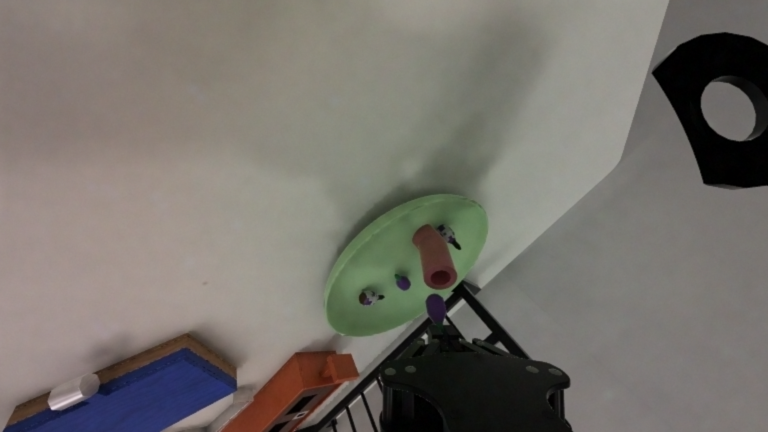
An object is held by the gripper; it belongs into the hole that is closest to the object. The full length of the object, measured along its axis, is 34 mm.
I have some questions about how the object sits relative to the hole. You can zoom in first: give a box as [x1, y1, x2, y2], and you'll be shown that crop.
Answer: [370, 250, 470, 350]
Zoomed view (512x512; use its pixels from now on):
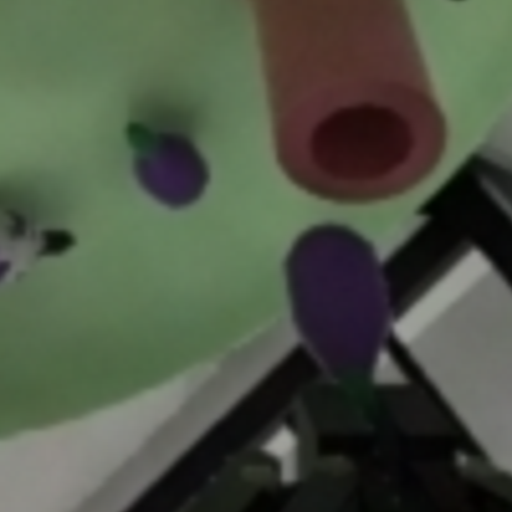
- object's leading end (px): (326, 241)
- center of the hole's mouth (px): (361, 143)
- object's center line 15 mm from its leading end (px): (344, 327)
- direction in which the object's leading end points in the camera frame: [-0.01, -0.60, 0.80]
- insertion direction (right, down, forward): [0.03, -0.49, 0.87]
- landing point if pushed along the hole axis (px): (316, 190)
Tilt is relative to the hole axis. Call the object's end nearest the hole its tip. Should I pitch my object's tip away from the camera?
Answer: Yes.
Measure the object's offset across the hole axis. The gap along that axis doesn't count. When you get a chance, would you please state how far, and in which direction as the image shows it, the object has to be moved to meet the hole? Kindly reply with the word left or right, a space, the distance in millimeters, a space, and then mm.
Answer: right 9.0 mm
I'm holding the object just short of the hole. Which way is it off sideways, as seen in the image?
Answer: Left.
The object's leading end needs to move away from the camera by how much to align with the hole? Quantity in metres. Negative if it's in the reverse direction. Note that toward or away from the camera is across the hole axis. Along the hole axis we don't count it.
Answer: -0.0090
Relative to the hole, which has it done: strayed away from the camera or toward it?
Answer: away
